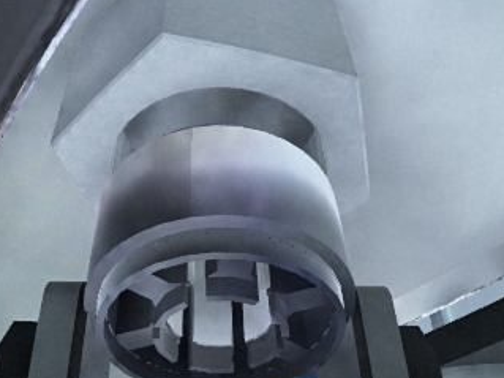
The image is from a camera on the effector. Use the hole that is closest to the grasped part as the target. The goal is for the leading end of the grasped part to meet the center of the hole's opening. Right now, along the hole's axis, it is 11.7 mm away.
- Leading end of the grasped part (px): [217, 209]
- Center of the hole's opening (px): [219, 172]
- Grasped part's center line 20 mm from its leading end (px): [220, 313]
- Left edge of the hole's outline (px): [111, 174]
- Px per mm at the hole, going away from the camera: 3.9
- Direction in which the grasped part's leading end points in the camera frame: [-0.02, -0.80, 0.60]
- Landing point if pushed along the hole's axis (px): [217, 155]
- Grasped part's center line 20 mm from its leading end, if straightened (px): [218, 323]
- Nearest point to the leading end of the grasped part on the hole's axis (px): [219, 225]

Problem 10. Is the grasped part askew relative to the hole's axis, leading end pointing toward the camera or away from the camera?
Away

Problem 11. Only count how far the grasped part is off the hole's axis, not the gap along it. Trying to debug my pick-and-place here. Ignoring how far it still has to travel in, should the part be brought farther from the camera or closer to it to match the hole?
Farther

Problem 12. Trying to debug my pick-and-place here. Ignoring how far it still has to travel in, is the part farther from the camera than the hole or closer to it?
Closer
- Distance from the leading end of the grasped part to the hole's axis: 4.1 mm
